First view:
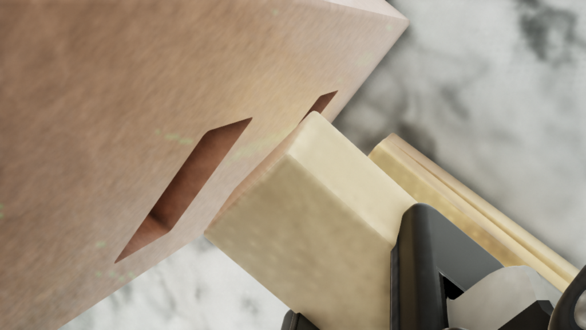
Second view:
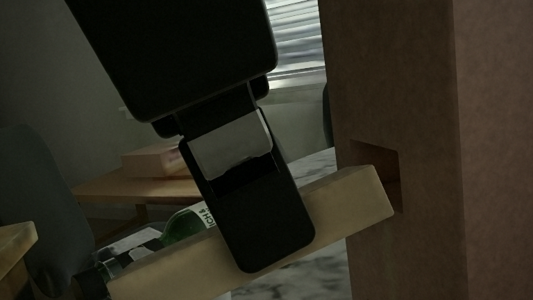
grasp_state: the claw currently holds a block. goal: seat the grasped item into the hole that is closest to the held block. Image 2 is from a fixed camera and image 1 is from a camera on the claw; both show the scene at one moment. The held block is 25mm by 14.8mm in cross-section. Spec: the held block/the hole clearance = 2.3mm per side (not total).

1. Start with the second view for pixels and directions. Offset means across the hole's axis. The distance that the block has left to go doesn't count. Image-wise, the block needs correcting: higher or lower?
Higher
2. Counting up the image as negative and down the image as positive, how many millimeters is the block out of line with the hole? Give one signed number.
+4.1 mm
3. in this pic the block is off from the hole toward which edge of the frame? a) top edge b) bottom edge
b
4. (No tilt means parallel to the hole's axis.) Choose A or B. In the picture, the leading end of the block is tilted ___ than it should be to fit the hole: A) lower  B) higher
B
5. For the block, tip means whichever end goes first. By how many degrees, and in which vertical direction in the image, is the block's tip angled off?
10° up
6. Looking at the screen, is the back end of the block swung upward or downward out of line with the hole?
downward
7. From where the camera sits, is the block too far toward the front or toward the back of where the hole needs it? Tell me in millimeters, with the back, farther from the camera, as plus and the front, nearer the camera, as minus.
-10.1 mm
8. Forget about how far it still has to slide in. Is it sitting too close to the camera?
Yes
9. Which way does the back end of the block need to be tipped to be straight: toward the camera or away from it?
The back end needs to be tipped toward the camera.
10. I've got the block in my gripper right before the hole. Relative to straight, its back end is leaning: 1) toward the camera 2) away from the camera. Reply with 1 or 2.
2
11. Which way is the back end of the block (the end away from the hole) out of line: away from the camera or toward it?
Away from the camera
